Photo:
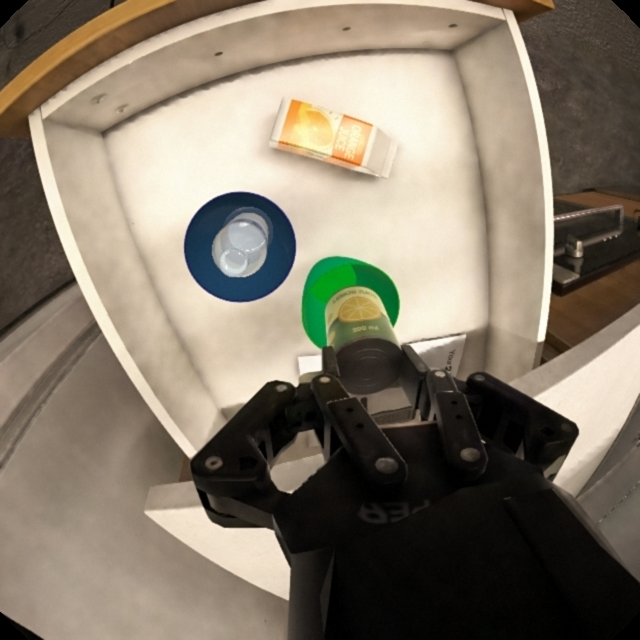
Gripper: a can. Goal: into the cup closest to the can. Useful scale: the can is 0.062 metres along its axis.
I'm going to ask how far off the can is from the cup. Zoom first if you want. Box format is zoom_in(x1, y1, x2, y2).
zoom_in(240, 220, 450, 430)
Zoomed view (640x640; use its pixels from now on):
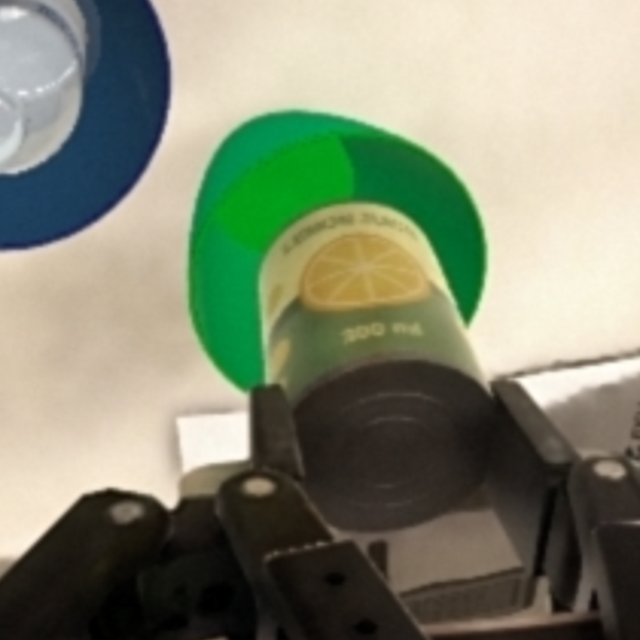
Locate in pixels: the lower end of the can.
(347, 278)
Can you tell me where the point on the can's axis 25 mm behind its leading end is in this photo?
(362, 338)
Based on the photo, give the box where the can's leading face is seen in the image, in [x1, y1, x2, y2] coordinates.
[259, 199, 434, 349]
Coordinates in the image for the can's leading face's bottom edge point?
(341, 350)
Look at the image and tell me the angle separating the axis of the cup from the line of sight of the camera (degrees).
28 deg
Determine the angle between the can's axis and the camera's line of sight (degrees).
32 deg
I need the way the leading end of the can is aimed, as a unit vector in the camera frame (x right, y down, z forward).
[-0.03, -0.54, 0.84]
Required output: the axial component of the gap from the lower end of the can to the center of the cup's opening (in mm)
8.9 mm
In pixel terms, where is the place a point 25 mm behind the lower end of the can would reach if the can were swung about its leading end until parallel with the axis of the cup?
(377, 324)
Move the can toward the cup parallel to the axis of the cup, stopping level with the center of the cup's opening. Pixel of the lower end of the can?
(338, 263)
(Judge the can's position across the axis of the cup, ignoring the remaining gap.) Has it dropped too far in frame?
No
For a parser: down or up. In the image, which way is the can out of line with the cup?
up
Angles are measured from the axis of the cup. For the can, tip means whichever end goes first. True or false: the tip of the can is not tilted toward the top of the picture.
False
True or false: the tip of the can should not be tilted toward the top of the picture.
True
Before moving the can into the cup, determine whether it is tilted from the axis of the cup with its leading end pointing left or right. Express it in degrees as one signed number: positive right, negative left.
7
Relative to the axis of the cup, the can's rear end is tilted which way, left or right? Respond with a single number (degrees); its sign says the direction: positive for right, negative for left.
-7
